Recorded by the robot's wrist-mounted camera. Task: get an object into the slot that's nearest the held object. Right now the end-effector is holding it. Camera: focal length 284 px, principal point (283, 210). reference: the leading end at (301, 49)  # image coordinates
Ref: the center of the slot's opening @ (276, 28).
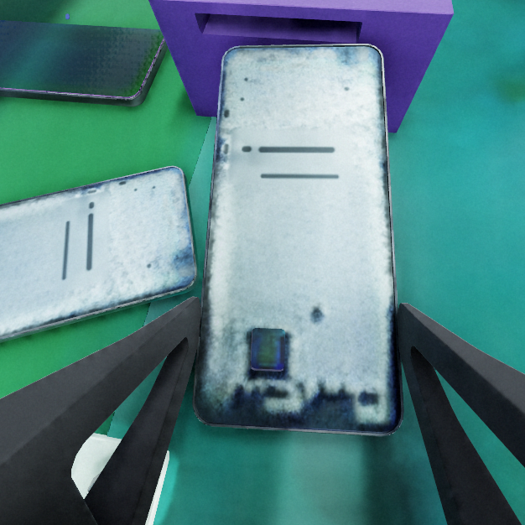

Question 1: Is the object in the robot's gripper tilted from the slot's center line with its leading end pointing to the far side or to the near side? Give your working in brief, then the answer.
Leading end at (301, 49)
50 mm back along its center line: (300, 143)
If it were straight, that would be at (288, 127)
The difference has a component of 15.4 px to the far side
At about 1.54 px/mm, that's 15.4 / 1.54 = 10.0 mm
Its tail end leans asin(10.0 / 50) = 12° that way, so its leading end points to the near side
Answer: Near side

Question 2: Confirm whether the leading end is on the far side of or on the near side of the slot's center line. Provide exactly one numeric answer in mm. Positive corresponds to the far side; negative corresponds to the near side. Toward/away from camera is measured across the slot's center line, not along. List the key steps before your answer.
Leading end at (301, 49), slot at (276, 28)
Gap along the axis ≈ 5.3 mm
Pushed straight in, it lands at (302, 42)
Its miss has a component of 7.4 px to the far side
Scale that way ≈ 1.98 px/mm
Offset = 7.4 / 1.98 = 3.7 mm
Answer: 3.7

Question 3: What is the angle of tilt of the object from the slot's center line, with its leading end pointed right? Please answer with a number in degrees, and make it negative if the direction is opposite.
-8
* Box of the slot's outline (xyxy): [194, 12, 362, 43]
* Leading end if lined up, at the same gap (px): (275, 35)
